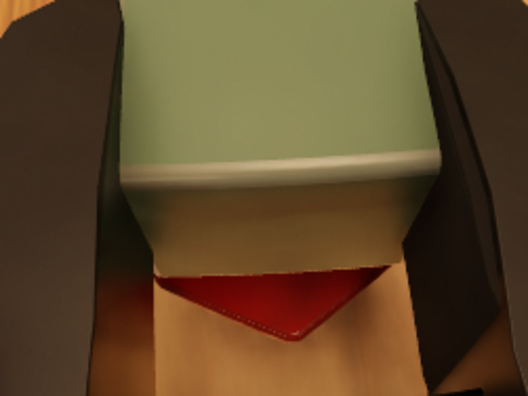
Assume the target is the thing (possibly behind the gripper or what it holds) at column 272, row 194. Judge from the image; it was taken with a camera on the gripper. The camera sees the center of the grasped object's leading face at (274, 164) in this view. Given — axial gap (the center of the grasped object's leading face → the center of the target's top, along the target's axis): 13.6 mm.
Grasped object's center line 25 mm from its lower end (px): (266, 48)
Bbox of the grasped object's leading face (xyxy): [153, 62, 407, 279]
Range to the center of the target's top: 9.5 cm
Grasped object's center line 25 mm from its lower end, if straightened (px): (270, 82)
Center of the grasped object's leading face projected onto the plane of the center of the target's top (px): (276, 192)
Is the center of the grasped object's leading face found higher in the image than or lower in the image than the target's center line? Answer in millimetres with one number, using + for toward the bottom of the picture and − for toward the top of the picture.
0
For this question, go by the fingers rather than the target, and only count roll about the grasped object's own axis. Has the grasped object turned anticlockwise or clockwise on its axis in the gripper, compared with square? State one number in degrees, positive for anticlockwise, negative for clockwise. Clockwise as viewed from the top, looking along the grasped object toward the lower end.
-0.1
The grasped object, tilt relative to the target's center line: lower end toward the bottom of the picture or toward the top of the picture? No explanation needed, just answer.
Down
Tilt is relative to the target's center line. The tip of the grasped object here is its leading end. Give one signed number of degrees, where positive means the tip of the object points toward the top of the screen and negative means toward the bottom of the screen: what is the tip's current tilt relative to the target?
-8.1
